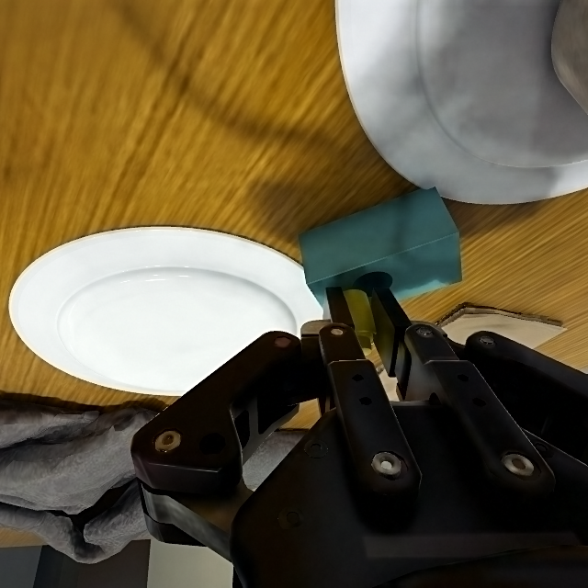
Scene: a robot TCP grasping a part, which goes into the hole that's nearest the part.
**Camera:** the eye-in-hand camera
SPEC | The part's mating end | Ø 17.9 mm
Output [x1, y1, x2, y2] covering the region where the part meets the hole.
[280, 230, 410, 360]
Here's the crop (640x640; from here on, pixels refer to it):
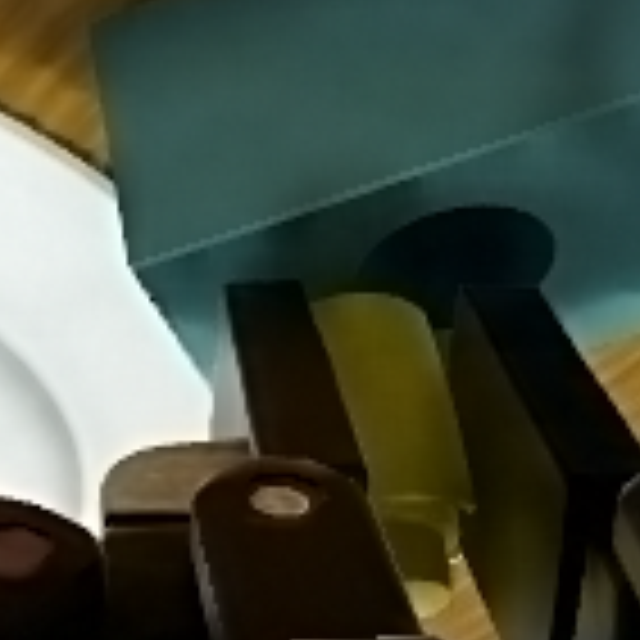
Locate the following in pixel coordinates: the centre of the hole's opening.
[454, 270]
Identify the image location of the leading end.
[345, 336]
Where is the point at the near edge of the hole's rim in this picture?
[441, 211]
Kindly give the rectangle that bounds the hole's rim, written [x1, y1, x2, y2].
[354, 205, 555, 330]
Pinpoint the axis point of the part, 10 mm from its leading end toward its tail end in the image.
[363, 429]
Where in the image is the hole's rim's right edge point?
[555, 243]
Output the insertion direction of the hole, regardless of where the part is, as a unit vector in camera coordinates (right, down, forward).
[-0.11, -0.80, 0.59]
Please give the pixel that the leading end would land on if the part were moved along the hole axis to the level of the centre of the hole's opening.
[339, 312]
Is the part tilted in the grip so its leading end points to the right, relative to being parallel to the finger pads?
No
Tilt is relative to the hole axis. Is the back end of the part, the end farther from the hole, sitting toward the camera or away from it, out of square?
Away from it
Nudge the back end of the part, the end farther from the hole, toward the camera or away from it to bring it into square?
Toward the camera
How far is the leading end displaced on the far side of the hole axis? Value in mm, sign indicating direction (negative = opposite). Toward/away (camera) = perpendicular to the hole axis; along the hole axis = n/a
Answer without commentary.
+1.7
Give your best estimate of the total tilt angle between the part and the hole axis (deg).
5 degrees
